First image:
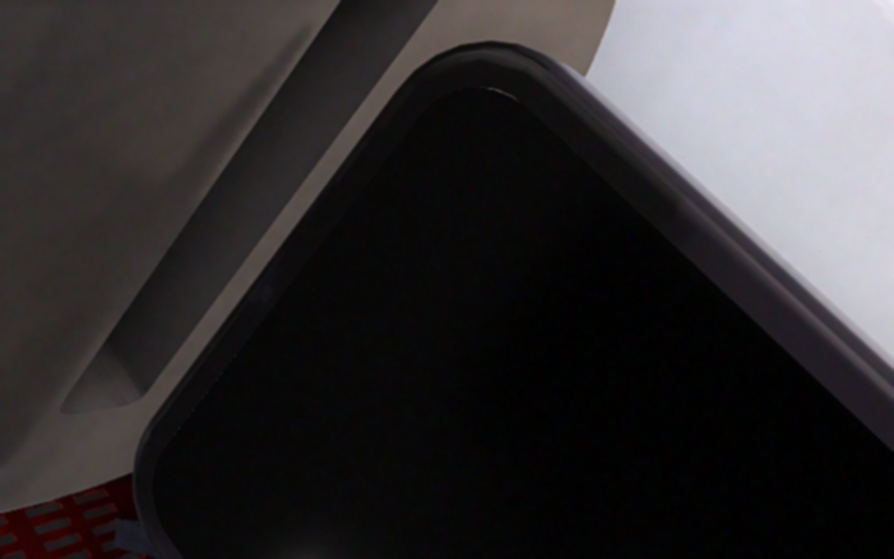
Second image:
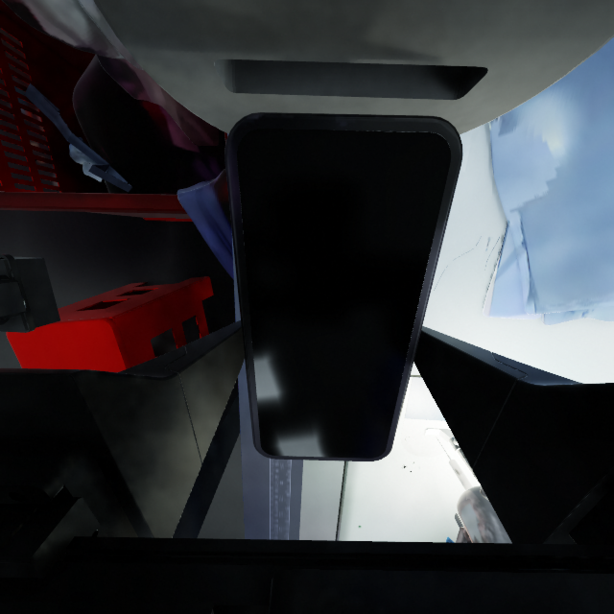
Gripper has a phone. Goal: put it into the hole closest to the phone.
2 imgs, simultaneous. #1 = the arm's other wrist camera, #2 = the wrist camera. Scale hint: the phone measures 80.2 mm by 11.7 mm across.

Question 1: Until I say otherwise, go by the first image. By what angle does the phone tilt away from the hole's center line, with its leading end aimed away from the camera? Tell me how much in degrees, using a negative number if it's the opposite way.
-5
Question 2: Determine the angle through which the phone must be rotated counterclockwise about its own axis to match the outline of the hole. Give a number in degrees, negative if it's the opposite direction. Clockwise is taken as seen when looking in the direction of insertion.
+1
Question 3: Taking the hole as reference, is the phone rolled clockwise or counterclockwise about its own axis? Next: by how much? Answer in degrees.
1 degree clockwise
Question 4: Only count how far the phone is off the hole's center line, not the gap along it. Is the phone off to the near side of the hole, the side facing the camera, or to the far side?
near
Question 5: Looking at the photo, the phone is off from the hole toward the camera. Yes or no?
Yes
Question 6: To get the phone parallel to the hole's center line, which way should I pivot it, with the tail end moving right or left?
left
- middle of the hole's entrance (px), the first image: (247,202)
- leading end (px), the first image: (283,265)
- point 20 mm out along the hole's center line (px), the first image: (333,316)
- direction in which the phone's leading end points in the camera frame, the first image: [-0.67, -0.70, 0.26]
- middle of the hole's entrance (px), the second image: (347,81)
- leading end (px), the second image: (344,119)
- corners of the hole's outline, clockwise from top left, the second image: (210,58), (493,67), (460,100), (228,92)
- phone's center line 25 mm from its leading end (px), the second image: (338,202)
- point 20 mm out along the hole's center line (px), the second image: (342,151)
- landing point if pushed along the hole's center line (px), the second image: (347,77)
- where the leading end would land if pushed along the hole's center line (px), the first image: (236,202)
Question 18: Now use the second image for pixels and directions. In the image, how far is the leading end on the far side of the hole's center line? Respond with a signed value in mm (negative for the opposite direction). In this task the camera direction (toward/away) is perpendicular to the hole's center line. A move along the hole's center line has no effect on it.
-2
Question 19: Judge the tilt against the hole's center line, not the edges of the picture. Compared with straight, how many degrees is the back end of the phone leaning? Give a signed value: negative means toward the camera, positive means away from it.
+6°
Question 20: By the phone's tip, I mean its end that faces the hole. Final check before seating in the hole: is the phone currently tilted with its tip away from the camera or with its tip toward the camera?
It is tilted with its tip 6° toward the camera.
